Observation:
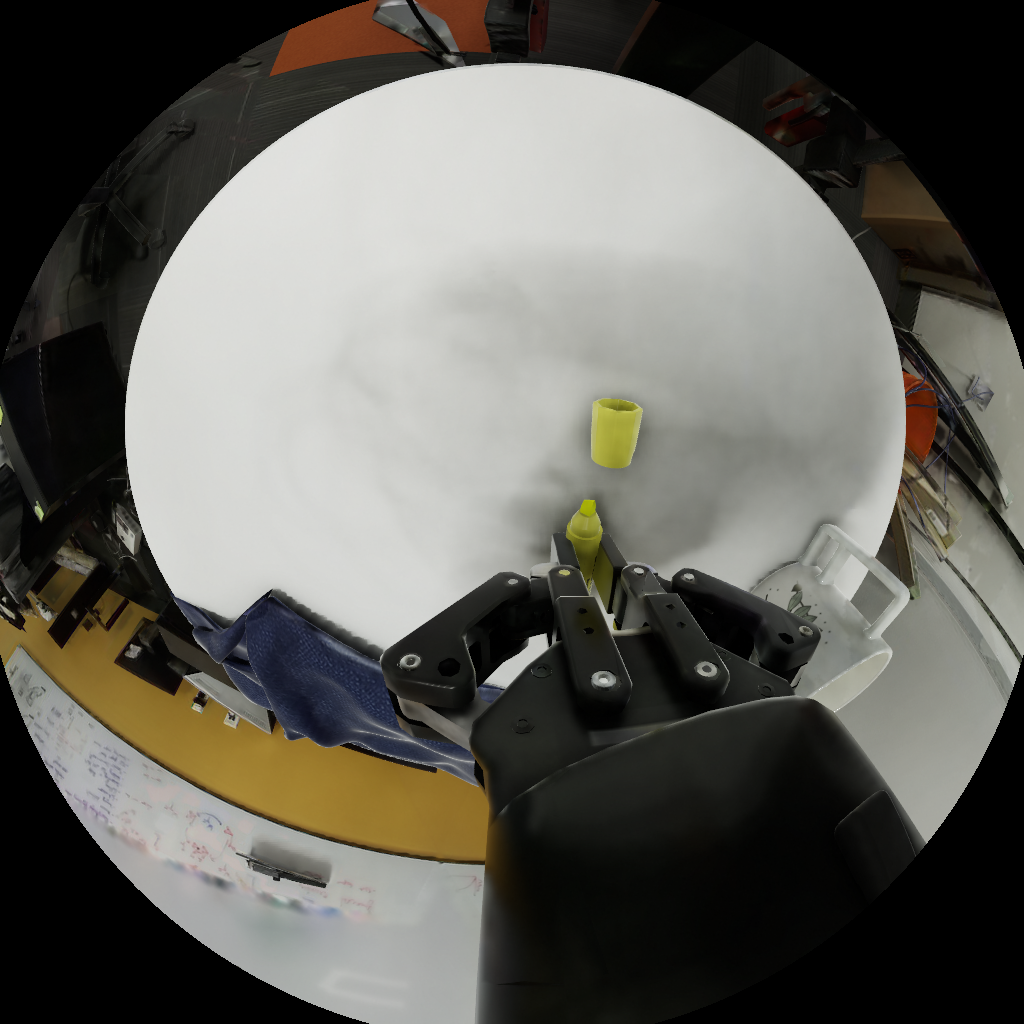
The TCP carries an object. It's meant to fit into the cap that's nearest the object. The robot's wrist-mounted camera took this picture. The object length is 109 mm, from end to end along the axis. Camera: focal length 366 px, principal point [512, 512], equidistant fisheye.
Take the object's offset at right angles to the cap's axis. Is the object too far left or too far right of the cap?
left

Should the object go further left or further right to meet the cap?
right

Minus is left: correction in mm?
6.1 mm

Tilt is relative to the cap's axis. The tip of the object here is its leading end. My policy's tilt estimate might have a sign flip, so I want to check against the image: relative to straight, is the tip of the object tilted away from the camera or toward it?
The tip is tilted toward the camera.

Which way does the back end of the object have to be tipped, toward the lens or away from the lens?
Toward the lens

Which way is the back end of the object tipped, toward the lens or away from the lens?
Away from the lens

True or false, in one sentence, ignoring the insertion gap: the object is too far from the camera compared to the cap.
False, it is not too far from the camera.

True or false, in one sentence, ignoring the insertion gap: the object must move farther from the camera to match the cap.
True, it must move farther from the camera.

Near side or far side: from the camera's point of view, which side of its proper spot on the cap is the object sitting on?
Near side
